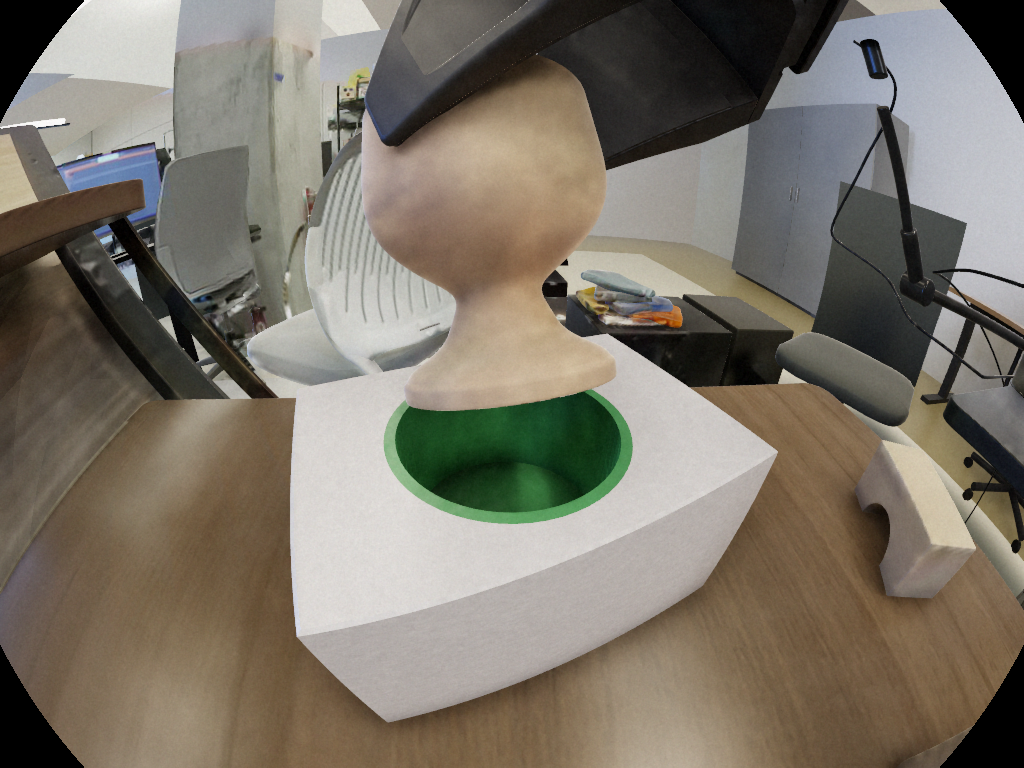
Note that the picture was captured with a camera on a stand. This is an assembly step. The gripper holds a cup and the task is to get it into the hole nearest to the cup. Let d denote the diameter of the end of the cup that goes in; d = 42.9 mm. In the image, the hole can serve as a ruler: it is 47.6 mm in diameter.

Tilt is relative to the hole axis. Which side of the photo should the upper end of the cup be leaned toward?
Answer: The right.
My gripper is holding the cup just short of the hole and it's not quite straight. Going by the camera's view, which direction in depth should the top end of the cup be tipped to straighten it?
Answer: Toward the camera
